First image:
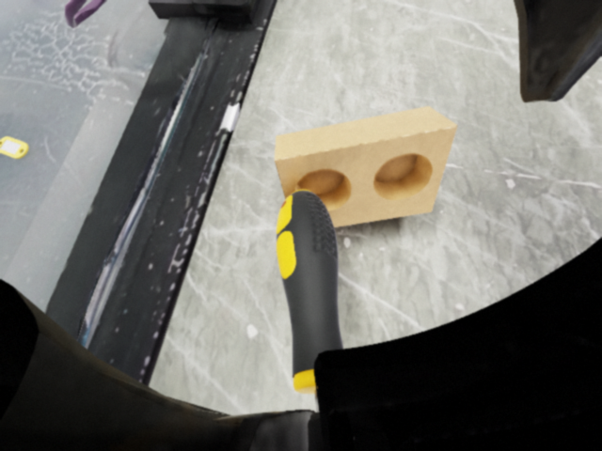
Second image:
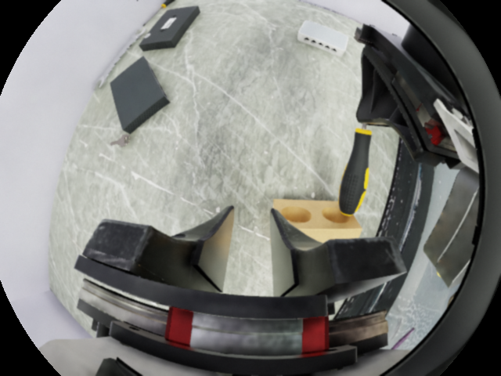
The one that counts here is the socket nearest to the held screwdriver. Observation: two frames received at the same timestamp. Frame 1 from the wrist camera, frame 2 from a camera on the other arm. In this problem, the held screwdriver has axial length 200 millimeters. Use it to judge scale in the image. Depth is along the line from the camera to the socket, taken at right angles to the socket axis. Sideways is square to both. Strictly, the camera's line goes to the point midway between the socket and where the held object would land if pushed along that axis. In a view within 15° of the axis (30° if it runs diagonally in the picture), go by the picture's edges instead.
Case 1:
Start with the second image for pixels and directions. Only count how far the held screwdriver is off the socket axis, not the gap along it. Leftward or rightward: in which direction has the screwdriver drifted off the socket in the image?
Rightward
